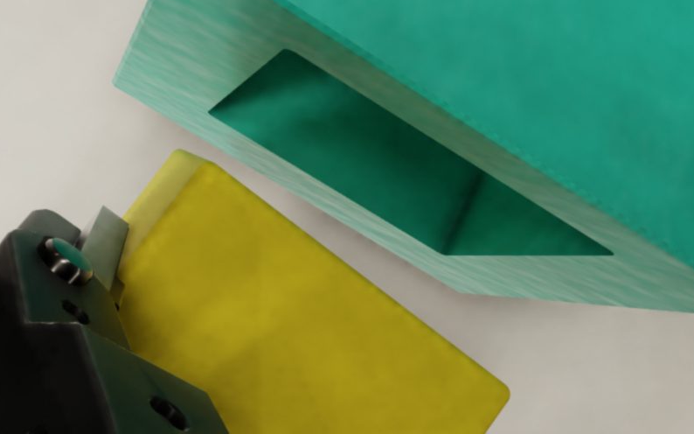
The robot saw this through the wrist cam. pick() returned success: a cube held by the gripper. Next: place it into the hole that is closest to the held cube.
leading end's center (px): (321, 250)
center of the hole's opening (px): (381, 173)
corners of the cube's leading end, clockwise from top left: (177, 144), (208, 156), (518, 394), (394, 310)
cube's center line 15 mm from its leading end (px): (260, 331)
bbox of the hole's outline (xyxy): [206, 46, 618, 255]
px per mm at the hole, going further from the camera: 1.7
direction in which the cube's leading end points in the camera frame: [0.60, -0.80, 0.08]
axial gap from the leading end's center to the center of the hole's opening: 14.1 mm
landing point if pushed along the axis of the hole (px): (364, 168)

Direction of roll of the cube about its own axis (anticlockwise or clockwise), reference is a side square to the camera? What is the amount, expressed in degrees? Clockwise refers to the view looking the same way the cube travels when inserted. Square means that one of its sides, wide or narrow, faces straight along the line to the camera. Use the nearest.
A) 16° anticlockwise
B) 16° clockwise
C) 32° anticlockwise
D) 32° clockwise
B

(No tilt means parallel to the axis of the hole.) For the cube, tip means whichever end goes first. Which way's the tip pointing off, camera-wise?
Toward the camera.

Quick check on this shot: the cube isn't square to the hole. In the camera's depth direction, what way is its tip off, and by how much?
Toward the camera, 7°

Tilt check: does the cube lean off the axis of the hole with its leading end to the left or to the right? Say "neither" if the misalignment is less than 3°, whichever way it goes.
right

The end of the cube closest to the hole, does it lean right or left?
It leans right.

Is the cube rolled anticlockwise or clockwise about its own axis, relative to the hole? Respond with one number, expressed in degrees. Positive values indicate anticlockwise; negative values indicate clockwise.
-1

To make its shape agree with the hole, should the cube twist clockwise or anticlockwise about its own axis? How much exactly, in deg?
1° anticlockwise

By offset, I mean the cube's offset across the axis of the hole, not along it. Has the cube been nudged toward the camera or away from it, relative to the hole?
Away from it

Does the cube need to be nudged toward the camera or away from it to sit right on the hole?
Toward it
